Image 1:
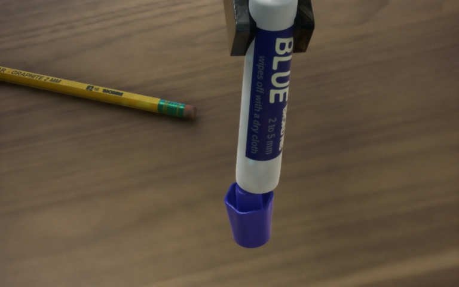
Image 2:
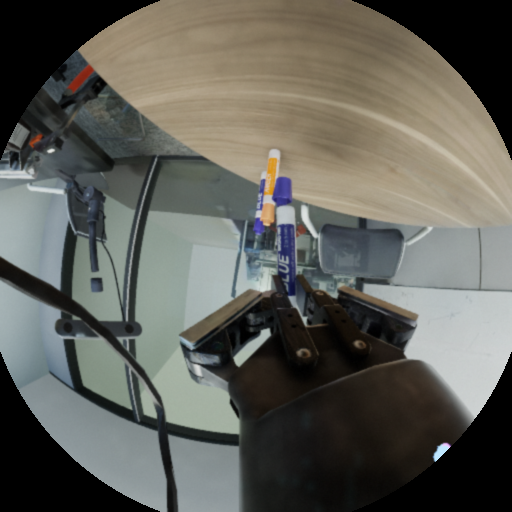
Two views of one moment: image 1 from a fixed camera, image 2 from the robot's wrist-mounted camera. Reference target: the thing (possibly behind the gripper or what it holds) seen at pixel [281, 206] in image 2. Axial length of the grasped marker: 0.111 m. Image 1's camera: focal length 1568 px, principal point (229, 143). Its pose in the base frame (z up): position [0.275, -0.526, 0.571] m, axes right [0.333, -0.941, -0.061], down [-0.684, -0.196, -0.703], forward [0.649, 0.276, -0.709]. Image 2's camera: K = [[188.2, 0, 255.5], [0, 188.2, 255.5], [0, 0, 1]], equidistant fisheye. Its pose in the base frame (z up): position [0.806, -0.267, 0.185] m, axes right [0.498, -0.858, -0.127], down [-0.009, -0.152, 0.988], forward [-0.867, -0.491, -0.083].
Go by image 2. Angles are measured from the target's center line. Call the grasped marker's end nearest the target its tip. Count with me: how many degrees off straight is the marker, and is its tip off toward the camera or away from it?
1.8 degrees, away from the camera.
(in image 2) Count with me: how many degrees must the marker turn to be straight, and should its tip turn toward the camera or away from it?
1.8 degrees, toward the camera.
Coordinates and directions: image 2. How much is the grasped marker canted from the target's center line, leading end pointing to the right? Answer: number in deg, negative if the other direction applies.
-7.4
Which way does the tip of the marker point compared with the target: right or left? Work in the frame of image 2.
Left
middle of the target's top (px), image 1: (248, 186)
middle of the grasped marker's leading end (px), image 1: (257, 179)
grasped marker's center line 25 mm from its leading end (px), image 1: (261, 131)
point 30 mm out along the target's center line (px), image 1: (243, 132)
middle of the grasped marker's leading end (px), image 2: (285, 208)
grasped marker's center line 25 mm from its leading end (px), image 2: (286, 234)
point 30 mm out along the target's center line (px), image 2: (278, 236)
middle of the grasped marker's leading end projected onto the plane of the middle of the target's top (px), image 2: (285, 206)
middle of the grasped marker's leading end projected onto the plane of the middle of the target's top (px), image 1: (257, 183)
